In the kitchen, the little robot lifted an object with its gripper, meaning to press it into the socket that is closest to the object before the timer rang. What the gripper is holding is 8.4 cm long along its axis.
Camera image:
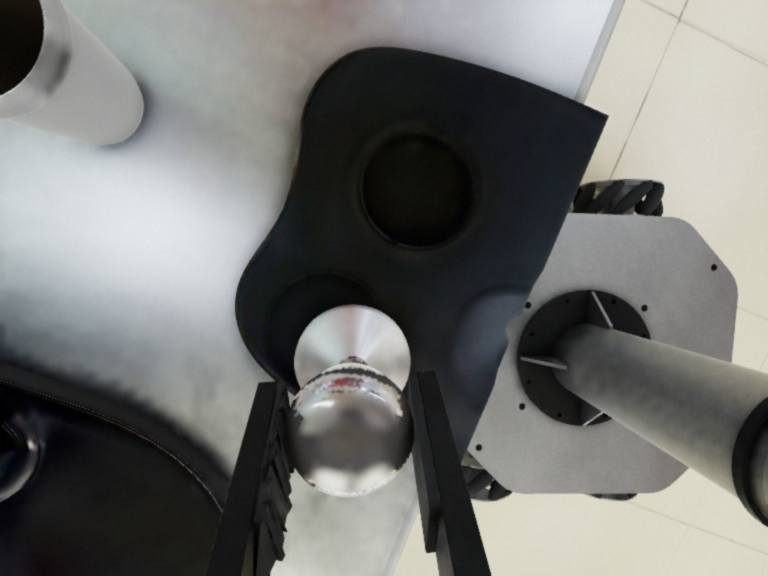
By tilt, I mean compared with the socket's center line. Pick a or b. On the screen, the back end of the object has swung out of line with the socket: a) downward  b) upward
a
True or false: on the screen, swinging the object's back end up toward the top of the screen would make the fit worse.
False
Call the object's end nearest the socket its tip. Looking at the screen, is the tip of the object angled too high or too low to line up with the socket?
Too high
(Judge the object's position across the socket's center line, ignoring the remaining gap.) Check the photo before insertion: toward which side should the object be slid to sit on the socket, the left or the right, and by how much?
The left, 14.2 mm
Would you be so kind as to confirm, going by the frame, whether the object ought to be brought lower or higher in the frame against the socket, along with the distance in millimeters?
Higher, 12.0 mm
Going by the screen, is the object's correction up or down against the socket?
The correction is up on the screen.
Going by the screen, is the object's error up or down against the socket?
The error is down on the screen.
